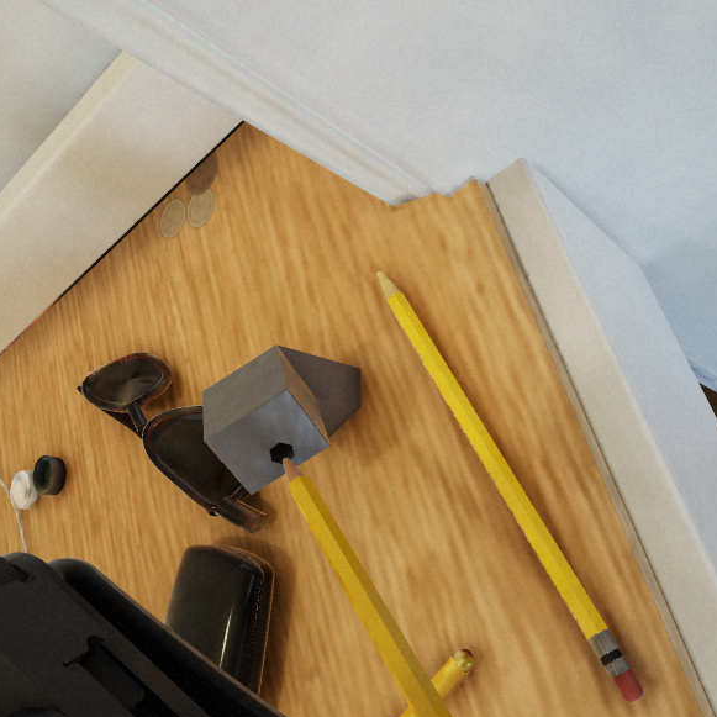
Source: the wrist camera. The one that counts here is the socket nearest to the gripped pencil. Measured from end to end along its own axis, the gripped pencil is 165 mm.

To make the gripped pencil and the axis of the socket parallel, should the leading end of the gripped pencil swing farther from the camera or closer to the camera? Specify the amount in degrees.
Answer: Farther, 10°

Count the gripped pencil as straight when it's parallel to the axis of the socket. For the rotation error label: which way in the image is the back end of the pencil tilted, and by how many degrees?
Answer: Right, 12°

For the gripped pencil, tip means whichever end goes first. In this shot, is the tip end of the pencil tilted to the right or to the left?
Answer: It's tilted to the left.

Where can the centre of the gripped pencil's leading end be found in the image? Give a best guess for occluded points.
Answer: (283, 456)

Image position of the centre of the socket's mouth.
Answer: (282, 453)

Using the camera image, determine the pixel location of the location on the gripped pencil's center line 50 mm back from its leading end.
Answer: (345, 565)

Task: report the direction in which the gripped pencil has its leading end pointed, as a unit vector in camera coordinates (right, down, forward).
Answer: [-0.44, -0.54, 0.71]

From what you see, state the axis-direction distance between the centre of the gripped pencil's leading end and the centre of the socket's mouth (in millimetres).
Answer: 2.2 mm

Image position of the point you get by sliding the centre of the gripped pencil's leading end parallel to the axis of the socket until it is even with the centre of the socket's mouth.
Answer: (282, 453)

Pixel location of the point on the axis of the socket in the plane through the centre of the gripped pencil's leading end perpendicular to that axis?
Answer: (282, 456)
